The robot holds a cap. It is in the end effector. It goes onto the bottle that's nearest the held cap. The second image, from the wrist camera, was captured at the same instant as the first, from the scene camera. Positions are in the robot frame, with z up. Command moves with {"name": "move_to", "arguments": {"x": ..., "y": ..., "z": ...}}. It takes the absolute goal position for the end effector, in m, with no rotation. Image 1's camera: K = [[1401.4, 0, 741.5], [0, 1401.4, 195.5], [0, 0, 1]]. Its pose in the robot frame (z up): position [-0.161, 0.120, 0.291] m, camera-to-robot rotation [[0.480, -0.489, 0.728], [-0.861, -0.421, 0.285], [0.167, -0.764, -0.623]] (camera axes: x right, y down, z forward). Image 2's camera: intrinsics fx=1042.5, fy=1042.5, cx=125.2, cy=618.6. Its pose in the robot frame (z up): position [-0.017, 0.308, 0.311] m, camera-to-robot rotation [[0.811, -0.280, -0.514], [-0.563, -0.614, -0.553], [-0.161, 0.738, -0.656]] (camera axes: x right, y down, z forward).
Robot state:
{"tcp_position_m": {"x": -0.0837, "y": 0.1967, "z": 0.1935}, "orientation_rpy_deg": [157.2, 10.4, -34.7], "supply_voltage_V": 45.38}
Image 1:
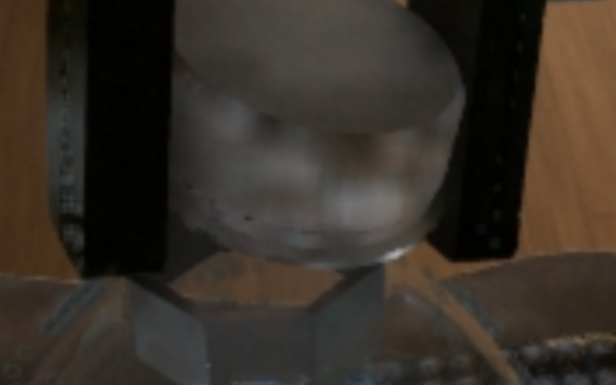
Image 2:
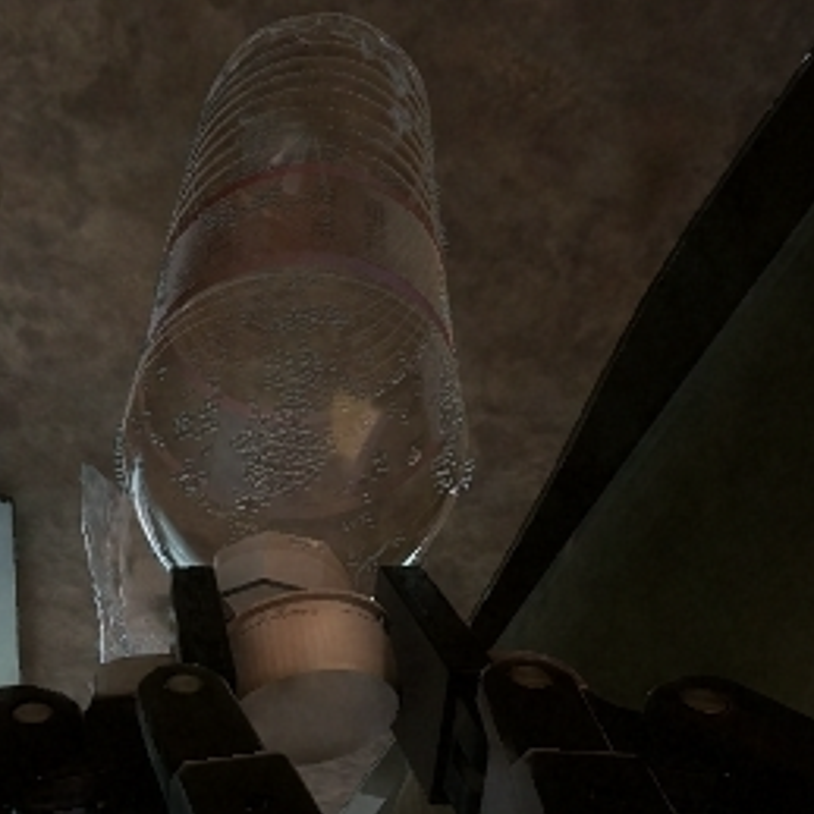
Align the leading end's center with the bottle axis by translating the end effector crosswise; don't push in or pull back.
{"name": "move_to", "arguments": {"x": -0.0890, "y": 0.1965, "z": 0.1935}}
